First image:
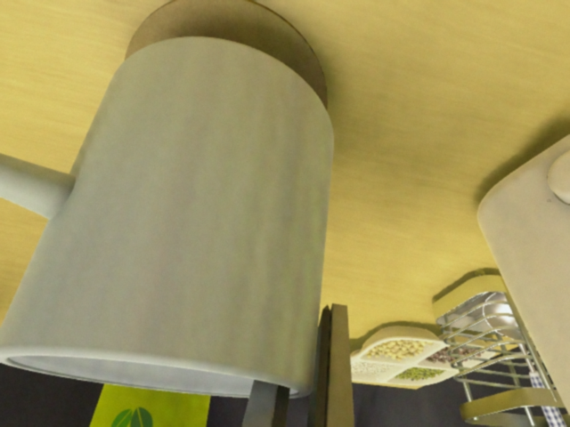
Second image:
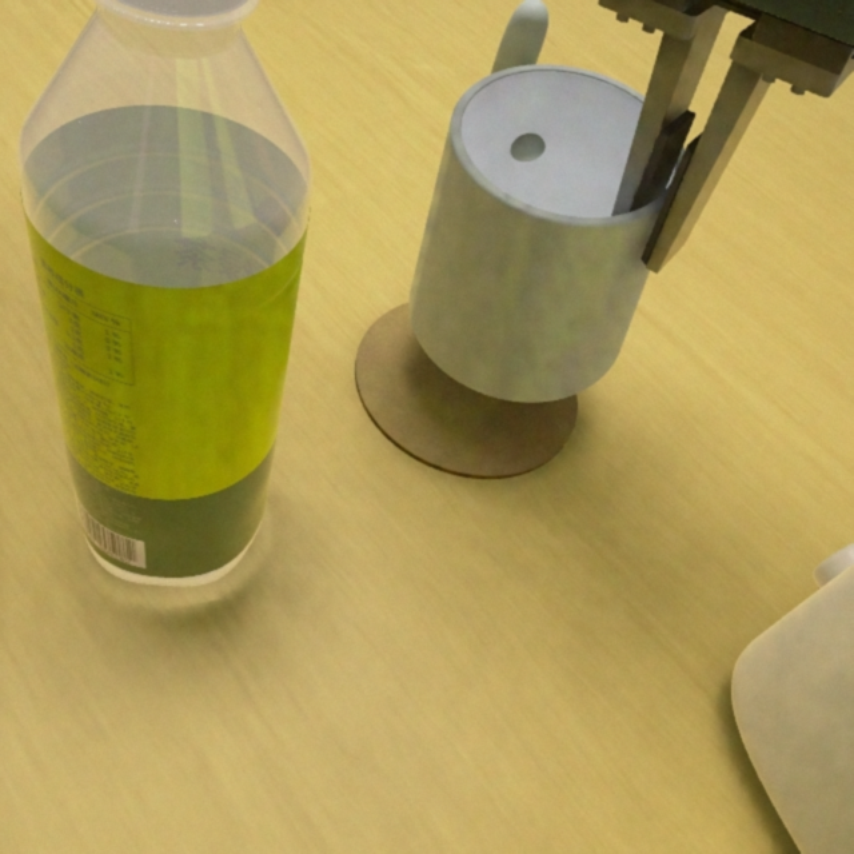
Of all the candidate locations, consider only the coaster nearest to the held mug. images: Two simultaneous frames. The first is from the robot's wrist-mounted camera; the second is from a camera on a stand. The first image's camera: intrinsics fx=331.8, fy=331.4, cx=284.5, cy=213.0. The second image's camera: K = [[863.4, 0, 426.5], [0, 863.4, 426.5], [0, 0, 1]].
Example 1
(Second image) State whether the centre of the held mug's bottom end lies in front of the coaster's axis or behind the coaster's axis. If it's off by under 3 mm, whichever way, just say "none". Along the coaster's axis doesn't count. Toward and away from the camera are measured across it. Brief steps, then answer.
The second image: leading end at (516, 314), coaster at (469, 379)
The first image: leading end at (224, 141), coaster at (227, 109)
Let g be the gap along the axis, d the offset away from the second image's camera, and s the offset to the right in the second image
s ≈ 7.5 mm
In the second image it looks 31.9 mm out along the axis: 0.68 g + 0.73 d - 0.01 s = 31.9
In the first image it looks 12.6 mm out along the axis: 0.55 g - 0.69 d - 0.47 s = 12.6
Solving: g = 38.9 mm, d = 7.6 mm
Answer: behind
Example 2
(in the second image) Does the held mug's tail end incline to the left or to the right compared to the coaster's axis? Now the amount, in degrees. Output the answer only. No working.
left, 5 degrees
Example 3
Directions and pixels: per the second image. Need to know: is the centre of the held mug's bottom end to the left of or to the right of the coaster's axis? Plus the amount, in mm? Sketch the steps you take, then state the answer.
Leading end at (516, 314), coaster at (469, 379)
Gap along the axis ≈ 38.7 mm
Pushed straight on, it lands at (489, 374)
Its miss has a component of 17.0 px to the right
Scale that way ≈ 2.26 px/mm
Offset = 17.0 / 2.26 = 7.5 mm
Answer: right, 7.5 mm
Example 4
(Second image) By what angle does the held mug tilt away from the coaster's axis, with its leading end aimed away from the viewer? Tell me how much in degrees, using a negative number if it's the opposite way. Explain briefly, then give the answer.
Leading end at (516, 314)
50 mm back along its center line: (543, 225)
If it were straight, that would be at (557, 219)
The difference has a component of 9.9 px toward the viewer
At about 1.66 px/mm, that's 9.9 / 1.66 = 6.0 mm
Its tail end leans asin(6.0 / 50) = 7° that way, so its leading end points away from the viewer
Answer: 7
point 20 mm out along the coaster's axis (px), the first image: (221, 132)
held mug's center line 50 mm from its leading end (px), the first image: (197, 250)
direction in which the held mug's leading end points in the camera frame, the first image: [0.08, -0.84, 0.54]
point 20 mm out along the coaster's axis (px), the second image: (481, 349)
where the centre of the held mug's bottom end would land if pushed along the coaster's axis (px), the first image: (236, 92)
